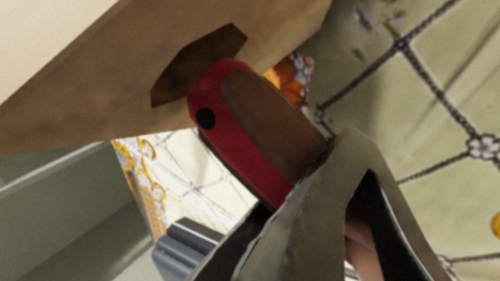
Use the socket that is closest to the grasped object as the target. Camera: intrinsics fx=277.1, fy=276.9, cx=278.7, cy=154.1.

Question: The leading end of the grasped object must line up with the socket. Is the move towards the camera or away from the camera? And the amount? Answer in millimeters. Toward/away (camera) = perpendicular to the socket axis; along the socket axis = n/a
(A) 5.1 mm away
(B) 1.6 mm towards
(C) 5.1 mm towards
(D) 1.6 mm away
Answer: C
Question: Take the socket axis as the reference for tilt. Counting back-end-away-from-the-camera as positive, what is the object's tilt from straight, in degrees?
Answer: -2 degrees
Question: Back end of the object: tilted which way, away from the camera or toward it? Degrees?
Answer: Toward the camera, 2°
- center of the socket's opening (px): [199, 68]
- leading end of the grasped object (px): [206, 77]
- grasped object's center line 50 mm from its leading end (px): [318, 194]
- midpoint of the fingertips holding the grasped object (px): [320, 165]
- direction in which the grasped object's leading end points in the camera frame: [-0.69, -0.72, -0.08]
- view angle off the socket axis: 73 degrees
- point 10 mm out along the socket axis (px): [221, 96]
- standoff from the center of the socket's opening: 2.0 mm
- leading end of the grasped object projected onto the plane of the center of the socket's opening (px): [202, 72]
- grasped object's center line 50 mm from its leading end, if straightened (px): [305, 204]
